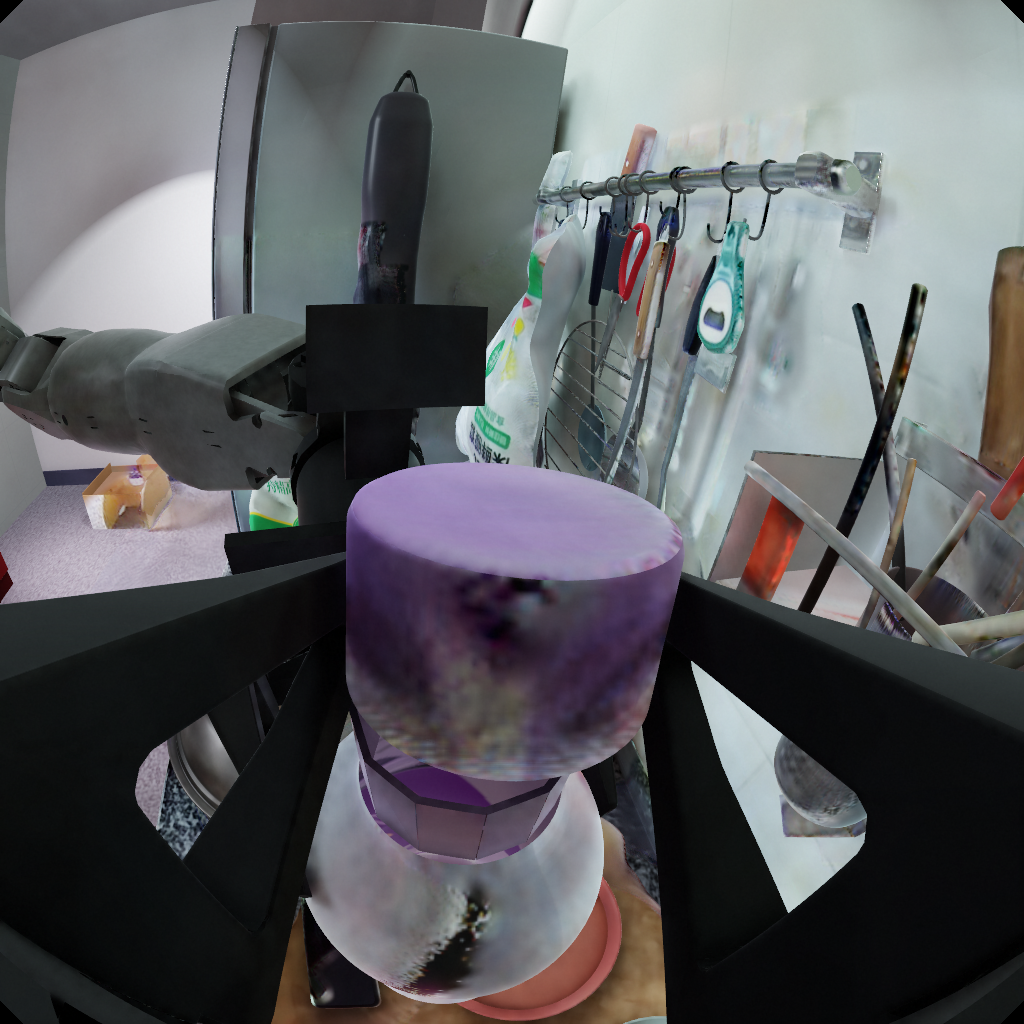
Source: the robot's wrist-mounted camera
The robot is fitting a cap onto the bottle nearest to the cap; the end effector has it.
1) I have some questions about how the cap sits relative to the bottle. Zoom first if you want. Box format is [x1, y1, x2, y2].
[210, 400, 720, 910]
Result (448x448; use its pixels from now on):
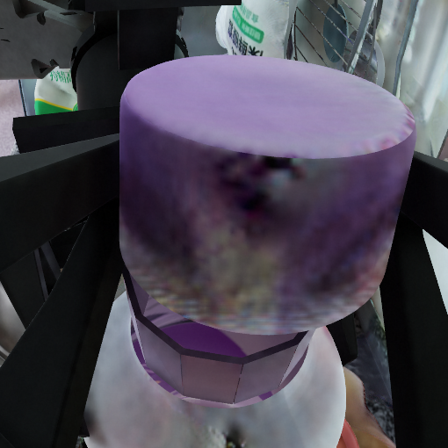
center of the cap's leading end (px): x=254, y=234
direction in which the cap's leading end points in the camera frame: [-0.11, 0.94, 0.32]
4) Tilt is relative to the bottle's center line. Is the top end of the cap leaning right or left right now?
Left
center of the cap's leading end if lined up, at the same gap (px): x=232, y=231
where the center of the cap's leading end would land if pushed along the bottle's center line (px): x=248, y=272
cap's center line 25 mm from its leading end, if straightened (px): x=273, y=123
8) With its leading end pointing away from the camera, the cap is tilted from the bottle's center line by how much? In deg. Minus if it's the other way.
-13
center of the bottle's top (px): x=228, y=269
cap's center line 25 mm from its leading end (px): x=269, y=106
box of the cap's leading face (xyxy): [119, 171, 385, 337]
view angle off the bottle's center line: 36°
